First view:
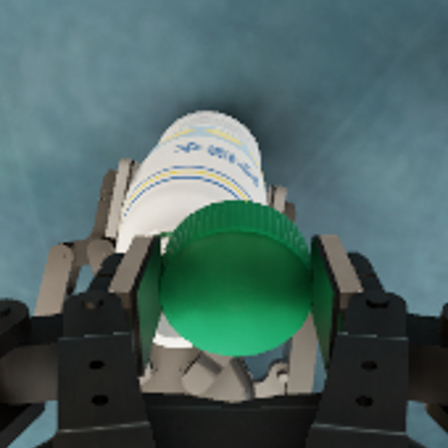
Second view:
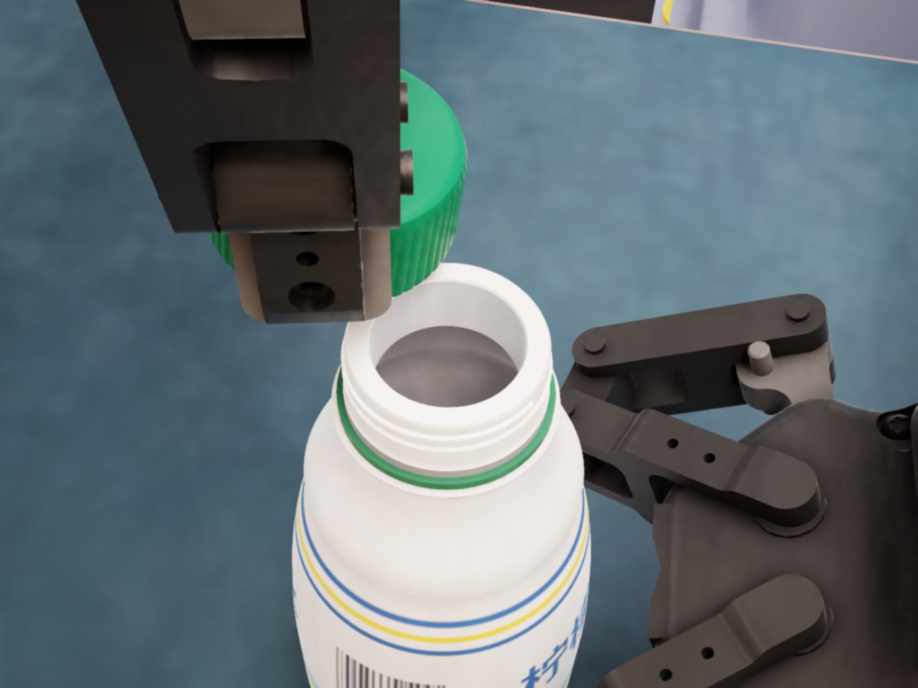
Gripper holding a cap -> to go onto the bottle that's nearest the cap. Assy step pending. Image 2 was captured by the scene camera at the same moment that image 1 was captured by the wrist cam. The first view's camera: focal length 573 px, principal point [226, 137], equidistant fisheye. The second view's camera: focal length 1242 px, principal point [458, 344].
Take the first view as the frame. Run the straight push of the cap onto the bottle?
Not yet. Swing the cap's tail end 6.5 degrees toward the viewer, pivoting on its leading end. Shift the cap 0.0168 m to the left and 0.0212 m away from the viewer. Then push it straight on.
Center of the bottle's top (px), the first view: [174, 303]
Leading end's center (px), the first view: [236, 265]
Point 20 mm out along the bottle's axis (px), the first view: [166, 336]
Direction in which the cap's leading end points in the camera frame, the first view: [0.02, -0.31, 0.95]
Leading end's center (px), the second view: [331, 209]
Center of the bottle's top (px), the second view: [447, 340]
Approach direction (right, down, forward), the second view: [-0.02, 0.59, 0.81]
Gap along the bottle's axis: 0.0108 m
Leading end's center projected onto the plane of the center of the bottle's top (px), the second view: [334, 251]
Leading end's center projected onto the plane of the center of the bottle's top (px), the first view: [236, 251]
